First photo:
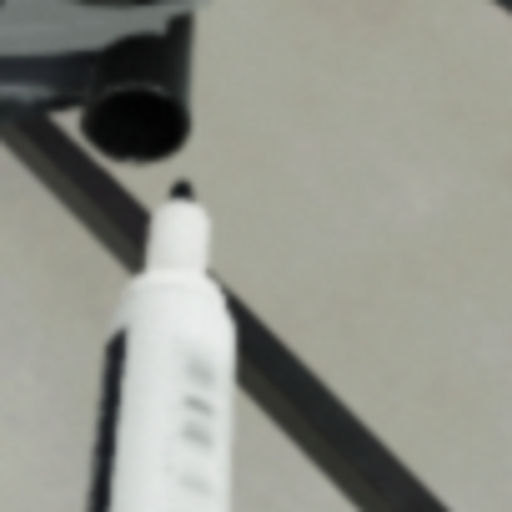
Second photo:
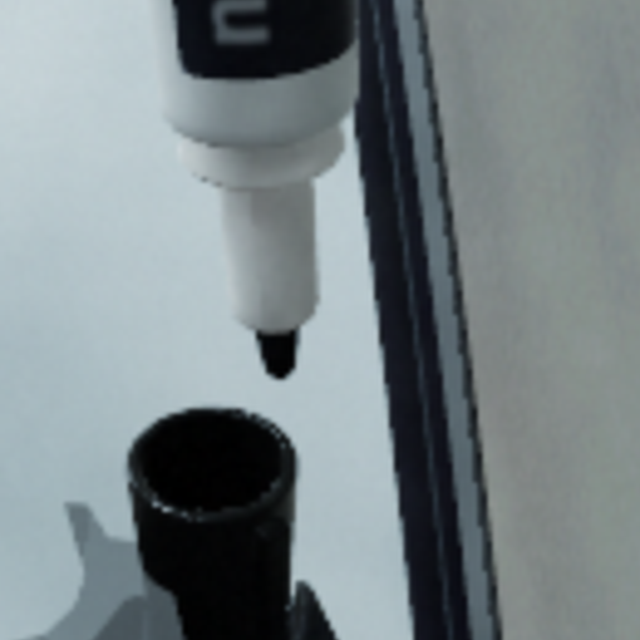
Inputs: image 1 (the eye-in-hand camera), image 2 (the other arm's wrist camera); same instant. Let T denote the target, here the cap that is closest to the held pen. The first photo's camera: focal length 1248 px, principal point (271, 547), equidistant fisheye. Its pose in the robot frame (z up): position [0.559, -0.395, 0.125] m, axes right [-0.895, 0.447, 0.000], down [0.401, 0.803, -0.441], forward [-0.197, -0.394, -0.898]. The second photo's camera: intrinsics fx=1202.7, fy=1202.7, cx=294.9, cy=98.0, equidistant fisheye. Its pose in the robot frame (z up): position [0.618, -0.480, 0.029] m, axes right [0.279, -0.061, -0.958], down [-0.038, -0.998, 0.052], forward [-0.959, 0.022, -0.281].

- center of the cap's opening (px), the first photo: (135, 126)
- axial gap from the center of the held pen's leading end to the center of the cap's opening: 2.8 mm
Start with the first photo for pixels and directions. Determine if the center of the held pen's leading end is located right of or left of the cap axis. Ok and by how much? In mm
right, 6.8 mm
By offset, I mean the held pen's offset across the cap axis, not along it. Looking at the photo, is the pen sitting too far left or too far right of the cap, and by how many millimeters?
Too far right, 6.8 mm
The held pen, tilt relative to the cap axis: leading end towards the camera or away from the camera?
away
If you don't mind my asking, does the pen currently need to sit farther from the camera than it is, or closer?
closer
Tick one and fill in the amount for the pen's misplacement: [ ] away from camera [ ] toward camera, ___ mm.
Away from camera, 6.6 mm
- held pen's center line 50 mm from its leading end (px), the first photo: (159, 490)
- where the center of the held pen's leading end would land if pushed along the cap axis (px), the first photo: (184, 167)
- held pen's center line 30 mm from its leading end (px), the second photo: (256, 60)
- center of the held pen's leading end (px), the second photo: (280, 377)
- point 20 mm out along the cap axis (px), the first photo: (122, 238)
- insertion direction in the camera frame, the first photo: [0.01, -0.87, 0.49]
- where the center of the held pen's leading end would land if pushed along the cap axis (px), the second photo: (280, 401)
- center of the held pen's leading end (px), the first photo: (182, 182)
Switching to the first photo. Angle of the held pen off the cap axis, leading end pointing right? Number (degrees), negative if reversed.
0.4
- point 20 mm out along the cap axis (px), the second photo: (205, 258)
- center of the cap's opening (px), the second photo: (211, 459)
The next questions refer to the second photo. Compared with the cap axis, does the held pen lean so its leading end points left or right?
right
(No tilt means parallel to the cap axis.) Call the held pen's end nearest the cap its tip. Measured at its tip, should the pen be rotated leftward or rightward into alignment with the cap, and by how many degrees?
Leftward, 4.1°
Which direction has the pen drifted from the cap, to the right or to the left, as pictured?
It has drifted to the right.
